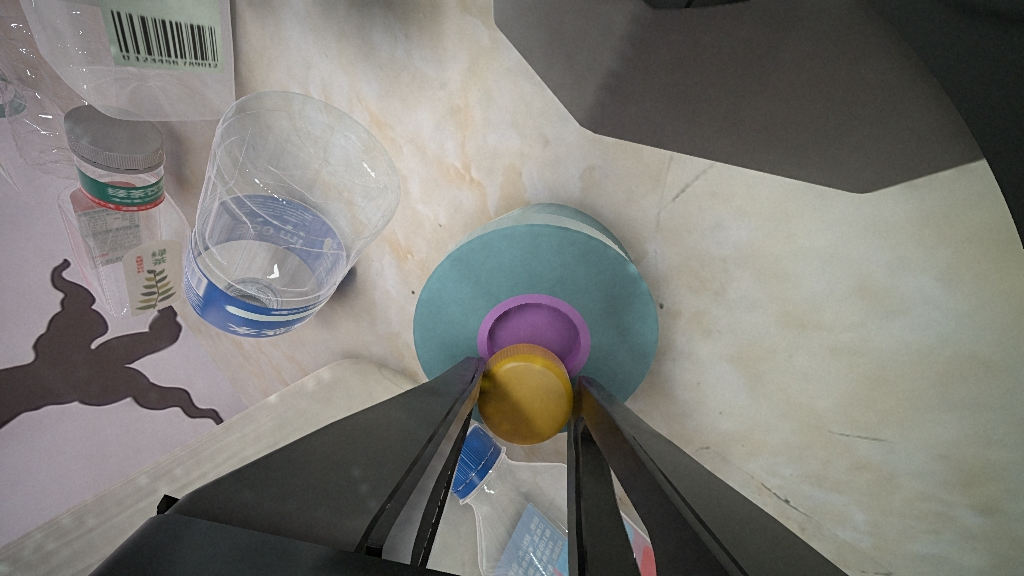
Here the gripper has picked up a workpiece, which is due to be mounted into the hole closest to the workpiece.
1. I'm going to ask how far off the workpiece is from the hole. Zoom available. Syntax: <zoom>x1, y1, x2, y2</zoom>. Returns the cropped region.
<zoom>410, 270, 650, 510</zoom>
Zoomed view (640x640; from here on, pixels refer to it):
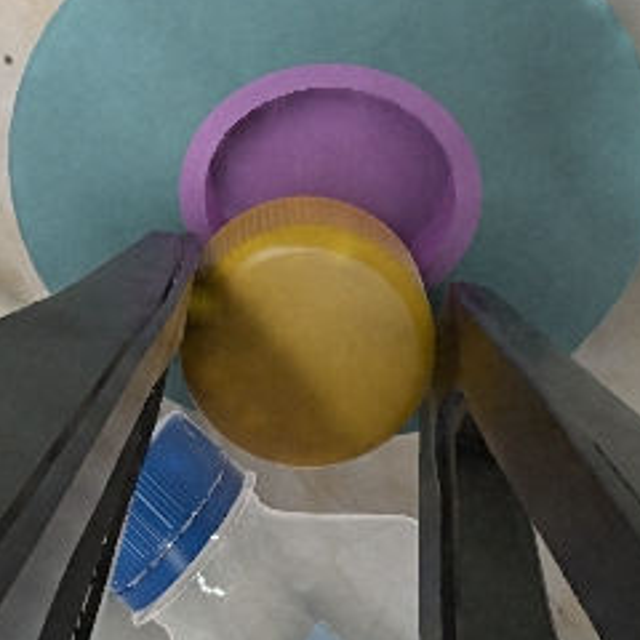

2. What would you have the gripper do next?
Swing the workpiece's rear end 3.5 degrees left and 15.5 degrees away from the camera, pivoting on its leading end. Move the workpiece 2.9 mm right and 12.9 mm toward the camera. Then slide it straight in.
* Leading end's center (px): x=304, y=312
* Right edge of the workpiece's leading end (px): x=425, y=312
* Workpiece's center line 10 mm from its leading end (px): x=308, y=350
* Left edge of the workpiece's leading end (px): x=183, y=312
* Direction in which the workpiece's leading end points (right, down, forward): [-0.01, -0.14, 0.99]
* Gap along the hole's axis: 5.2 mm
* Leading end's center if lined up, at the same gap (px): x=329, y=225
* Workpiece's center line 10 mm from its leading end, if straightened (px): x=302, y=370
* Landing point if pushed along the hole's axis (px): x=305, y=285
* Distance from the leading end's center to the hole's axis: 13.2 mm
